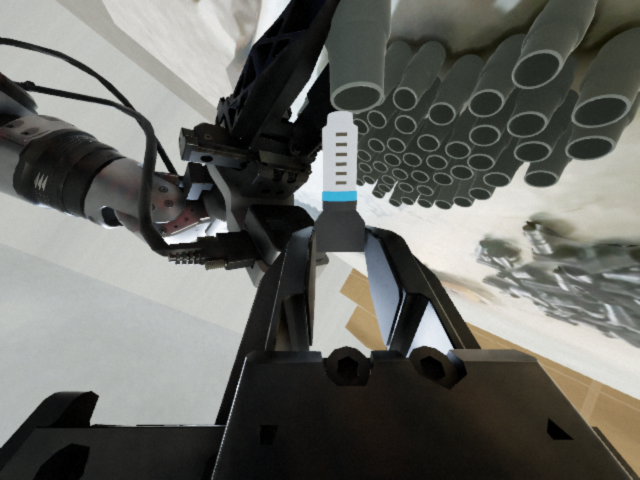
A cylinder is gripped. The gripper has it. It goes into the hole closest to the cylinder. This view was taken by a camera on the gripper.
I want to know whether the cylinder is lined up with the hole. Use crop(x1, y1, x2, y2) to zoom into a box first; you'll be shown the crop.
crop(220, 50, 420, 250)
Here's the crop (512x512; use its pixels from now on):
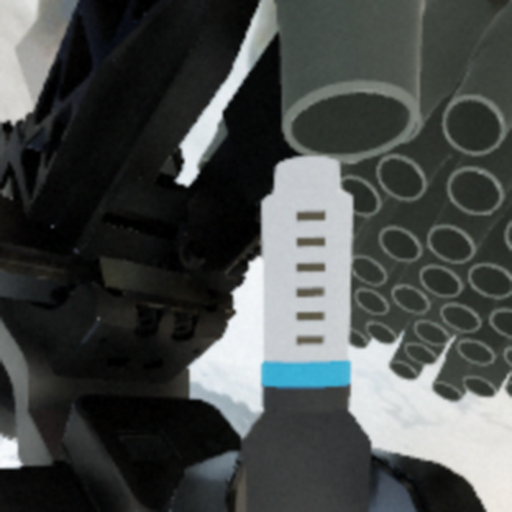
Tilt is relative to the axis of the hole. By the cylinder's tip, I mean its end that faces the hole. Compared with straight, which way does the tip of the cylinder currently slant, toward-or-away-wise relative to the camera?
Toward the camera
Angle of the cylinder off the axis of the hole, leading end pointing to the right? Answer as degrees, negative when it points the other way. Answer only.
1
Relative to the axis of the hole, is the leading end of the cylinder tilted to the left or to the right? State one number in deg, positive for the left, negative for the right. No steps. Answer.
-1
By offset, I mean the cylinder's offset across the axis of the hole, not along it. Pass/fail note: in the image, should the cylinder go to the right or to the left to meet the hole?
To the right
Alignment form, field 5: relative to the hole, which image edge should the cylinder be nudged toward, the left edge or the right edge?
Right edge
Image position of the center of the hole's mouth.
[349, 129]
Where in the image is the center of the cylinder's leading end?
[307, 166]
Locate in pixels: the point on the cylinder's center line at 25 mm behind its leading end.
[306, 329]
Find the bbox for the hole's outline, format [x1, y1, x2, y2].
[290, 92, 409, 159]
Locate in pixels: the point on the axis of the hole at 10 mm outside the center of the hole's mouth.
[349, 195]
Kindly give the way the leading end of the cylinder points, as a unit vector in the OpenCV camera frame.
[-0.02, -0.96, -0.26]
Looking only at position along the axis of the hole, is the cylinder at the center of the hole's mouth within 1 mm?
No
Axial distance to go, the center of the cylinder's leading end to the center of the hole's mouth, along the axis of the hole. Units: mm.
5 mm
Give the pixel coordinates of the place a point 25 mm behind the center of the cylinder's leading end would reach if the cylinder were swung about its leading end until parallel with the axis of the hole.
[308, 326]
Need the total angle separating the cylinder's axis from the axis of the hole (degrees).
11
